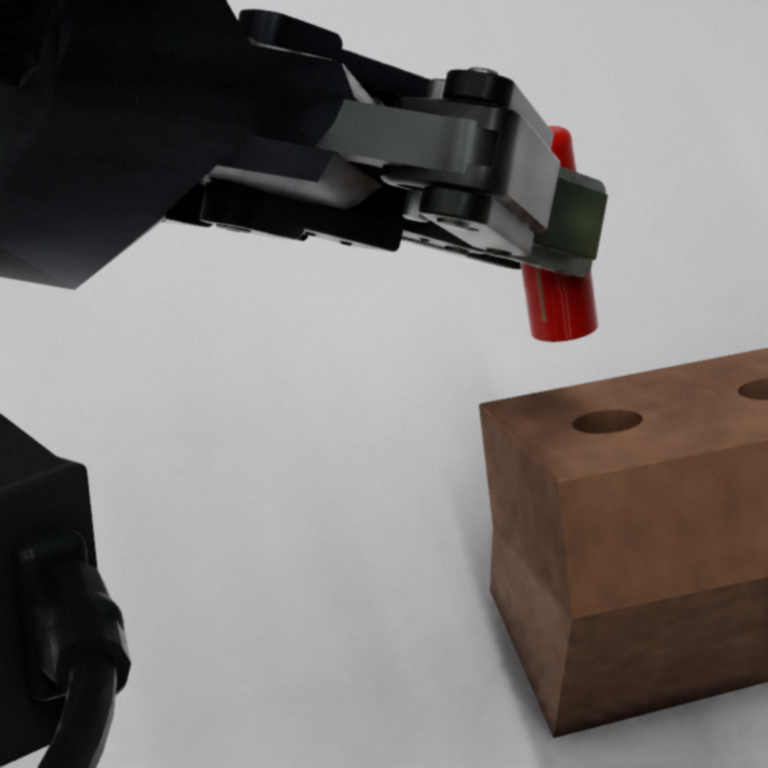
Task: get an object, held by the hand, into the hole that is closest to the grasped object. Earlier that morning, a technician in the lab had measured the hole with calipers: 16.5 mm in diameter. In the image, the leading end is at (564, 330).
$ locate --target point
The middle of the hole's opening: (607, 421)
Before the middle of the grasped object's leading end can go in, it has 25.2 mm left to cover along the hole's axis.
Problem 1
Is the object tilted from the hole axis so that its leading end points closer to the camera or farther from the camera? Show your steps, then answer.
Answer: Leading end at (564, 330)
10 mm back along its center line: (558, 288)
If it were straight, that would be at (560, 287)
The difference has a component of 0.5 px closer to the camera
At about 1.14 px/mm, that's 0.5 / 1.14 = 0.4 mm
Its rear end leans asin(0.4 / 10) = 2° that way, so its leading end points farther from the camera
=> Farther
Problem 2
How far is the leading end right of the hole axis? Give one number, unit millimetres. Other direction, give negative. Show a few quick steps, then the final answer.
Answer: Leading end at (564, 330), hole at (607, 421)
Gap along the axis ≈ 25.2 mm
Pushed straight in, it lands at (575, 435)
Its miss has a component of 33.0 px left
Scale that way ≈ 4.34 px/mm
Offset = 33.0 / 4.34 = 7.6 mm
=> -7.6
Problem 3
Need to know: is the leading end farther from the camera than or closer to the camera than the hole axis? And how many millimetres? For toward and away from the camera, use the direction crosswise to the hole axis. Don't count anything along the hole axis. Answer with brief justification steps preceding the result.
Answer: Leading end at (564, 330), hole at (607, 421)
Gap along the axis ≈ 25.2 mm
Pushed straight in, it lands at (575, 435)
Its miss has a component of 10.7 px closer to the camera
Scale that way ≈ 1.41 px/mm
Offset = 10.7 / 1.41 = 7.6 mm
=> Closer, 7.6 mm
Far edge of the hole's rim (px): (605, 410)
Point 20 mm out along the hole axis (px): (599, 339)
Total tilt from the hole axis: 3°
